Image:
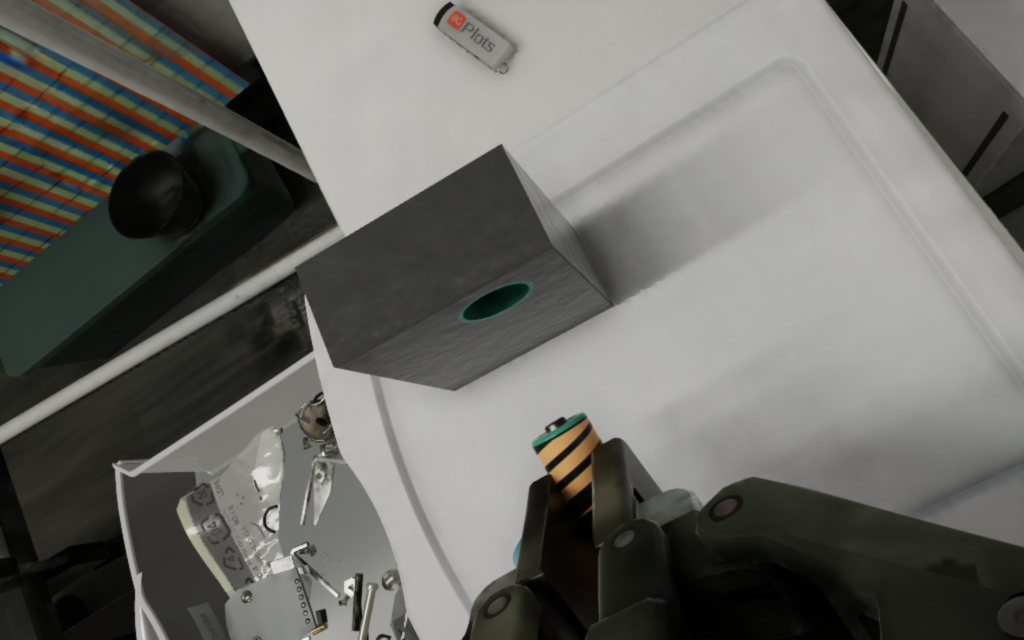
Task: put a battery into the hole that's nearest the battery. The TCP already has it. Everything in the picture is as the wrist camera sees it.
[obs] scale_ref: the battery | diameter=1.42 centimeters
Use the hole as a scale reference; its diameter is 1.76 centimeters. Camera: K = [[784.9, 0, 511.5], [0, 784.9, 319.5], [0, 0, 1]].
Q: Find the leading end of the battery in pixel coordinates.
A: (553, 421)
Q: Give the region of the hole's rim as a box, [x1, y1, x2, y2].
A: [463, 283, 529, 320]
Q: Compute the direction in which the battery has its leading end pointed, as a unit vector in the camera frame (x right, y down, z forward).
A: [-0.51, -0.86, 0.08]
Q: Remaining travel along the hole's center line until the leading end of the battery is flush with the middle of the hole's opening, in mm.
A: 33 mm
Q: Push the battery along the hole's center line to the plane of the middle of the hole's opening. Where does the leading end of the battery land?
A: (495, 296)
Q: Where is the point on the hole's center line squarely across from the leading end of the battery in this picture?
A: (553, 425)
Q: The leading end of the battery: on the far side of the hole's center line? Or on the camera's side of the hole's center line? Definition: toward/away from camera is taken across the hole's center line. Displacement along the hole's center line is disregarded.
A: Camera's side
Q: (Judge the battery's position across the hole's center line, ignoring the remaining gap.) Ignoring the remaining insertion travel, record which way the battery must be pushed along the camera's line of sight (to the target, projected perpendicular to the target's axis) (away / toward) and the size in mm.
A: Away, 5 mm
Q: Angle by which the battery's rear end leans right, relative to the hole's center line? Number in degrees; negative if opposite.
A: 6
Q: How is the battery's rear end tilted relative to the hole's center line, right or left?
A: Right
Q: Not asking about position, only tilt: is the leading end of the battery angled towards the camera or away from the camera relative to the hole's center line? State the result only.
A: Towards
